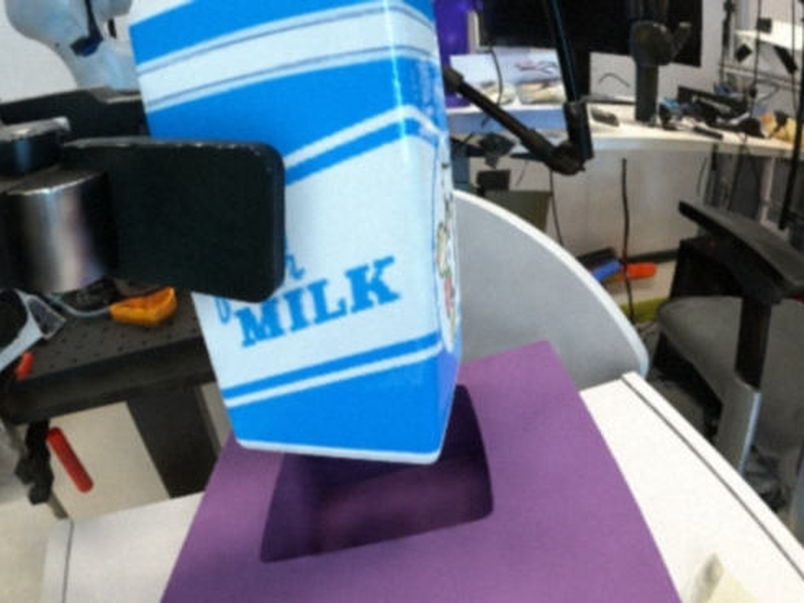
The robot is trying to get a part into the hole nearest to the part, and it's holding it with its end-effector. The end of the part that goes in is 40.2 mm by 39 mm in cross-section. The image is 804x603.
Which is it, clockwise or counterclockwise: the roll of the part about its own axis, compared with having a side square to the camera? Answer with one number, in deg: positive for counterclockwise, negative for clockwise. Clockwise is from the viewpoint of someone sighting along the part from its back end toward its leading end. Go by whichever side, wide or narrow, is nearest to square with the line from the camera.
-20
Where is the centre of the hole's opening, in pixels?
(373, 464)
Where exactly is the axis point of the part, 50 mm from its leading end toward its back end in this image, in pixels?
(319, 151)
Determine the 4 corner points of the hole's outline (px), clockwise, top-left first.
(290, 429), (467, 379), (499, 514), (253, 565)
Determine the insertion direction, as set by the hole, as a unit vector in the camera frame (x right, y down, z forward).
[0.36, 0.81, 0.46]
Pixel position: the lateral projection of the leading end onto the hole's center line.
(354, 421)
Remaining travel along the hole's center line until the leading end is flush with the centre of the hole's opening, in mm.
11.0 mm
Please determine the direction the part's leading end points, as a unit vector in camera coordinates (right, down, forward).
[0.15, 0.83, 0.54]
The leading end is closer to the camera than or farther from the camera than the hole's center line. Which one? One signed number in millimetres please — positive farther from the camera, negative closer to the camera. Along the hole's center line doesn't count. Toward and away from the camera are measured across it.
7.5
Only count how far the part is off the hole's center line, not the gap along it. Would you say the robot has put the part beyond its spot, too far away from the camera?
Yes
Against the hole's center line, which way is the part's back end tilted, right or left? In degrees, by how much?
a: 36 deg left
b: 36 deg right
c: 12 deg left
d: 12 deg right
d
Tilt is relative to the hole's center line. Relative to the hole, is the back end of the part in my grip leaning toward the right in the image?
Yes
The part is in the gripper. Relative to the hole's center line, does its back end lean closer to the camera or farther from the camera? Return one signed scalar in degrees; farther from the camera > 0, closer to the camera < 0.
-6
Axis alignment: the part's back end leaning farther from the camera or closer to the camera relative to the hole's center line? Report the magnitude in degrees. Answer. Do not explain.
closer, 6 deg
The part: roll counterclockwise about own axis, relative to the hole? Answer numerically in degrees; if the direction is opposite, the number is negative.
-13
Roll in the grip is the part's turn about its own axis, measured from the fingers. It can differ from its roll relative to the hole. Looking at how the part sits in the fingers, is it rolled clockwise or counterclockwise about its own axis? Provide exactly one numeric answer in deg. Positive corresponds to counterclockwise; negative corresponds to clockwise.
0
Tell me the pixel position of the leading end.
(358, 399)
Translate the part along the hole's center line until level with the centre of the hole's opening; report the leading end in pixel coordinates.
(376, 440)
